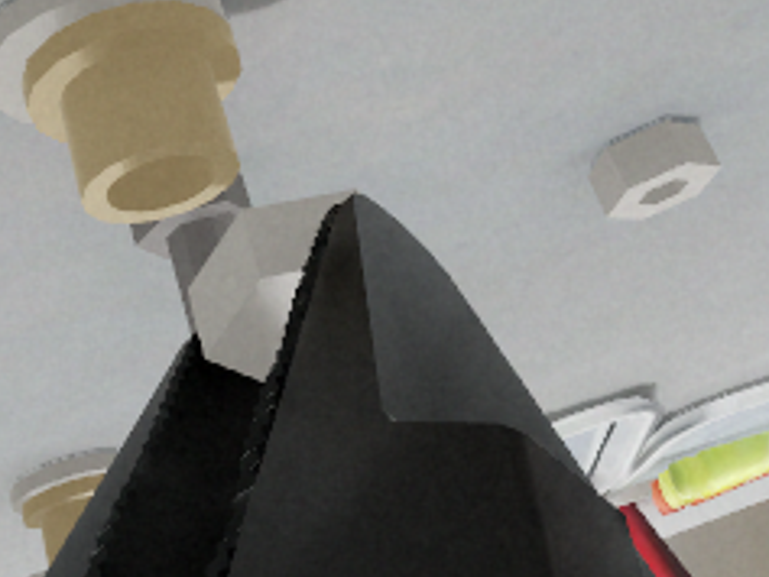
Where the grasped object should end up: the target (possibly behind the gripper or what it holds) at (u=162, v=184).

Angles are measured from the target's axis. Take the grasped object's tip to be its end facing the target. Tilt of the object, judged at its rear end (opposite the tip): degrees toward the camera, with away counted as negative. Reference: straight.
19°
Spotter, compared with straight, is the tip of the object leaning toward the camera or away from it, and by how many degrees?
Away from the camera, 19°
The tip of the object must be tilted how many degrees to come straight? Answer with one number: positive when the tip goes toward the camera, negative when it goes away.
+19°
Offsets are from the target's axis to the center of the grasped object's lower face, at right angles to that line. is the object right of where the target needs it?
yes
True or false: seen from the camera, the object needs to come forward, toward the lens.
False
